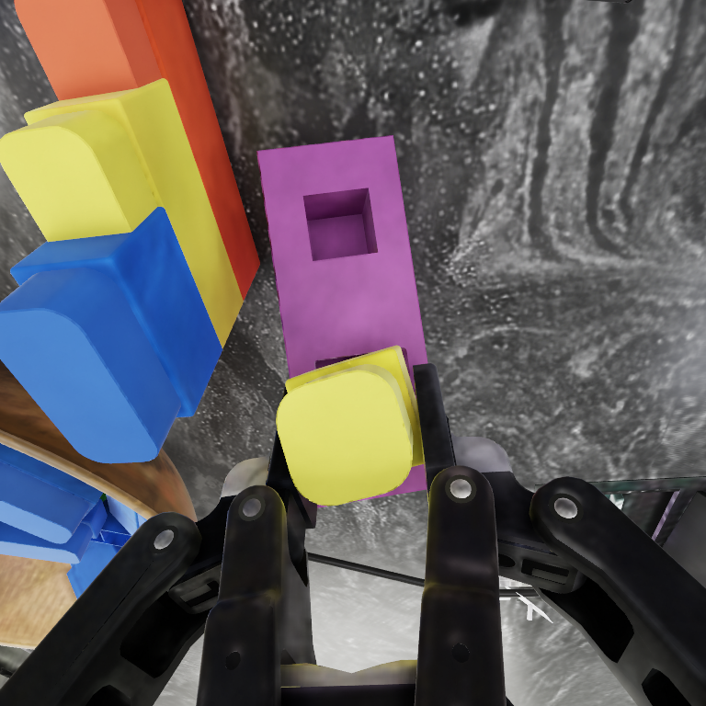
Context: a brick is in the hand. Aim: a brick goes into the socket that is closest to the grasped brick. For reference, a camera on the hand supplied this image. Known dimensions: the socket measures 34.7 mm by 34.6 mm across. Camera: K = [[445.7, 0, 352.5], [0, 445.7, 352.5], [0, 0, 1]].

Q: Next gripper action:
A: Swing the brick's rear end 12 degrees right and 4 degrees up in the image, pivoting on its leading end. Turn it 8 degrees clockwise, as seen from its rear end. Then push it straight in.
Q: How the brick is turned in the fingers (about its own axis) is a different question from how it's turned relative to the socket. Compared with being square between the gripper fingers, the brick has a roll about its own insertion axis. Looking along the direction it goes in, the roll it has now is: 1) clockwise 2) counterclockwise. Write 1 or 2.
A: 2
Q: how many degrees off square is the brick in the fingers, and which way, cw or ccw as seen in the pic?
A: 9° ccw
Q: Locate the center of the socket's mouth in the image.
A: [366, 400]
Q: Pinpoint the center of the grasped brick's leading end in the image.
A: [369, 400]
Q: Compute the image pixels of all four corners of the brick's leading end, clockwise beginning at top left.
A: [314, 369], [399, 344], [425, 431], [339, 454]
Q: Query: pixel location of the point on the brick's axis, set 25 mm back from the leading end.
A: [360, 412]
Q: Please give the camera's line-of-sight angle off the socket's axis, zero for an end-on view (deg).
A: 7 degrees
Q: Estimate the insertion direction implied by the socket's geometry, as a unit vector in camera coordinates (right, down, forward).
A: [-0.06, 0.03, 1.00]
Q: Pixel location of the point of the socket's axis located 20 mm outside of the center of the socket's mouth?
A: [372, 405]
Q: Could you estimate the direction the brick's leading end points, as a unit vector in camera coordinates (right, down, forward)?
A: [0.14, -0.04, 0.99]
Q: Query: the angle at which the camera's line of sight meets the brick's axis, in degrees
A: 10 degrees
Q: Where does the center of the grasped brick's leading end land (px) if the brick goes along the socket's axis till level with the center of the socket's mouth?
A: [367, 398]
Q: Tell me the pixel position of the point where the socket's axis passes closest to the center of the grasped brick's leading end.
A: [369, 401]
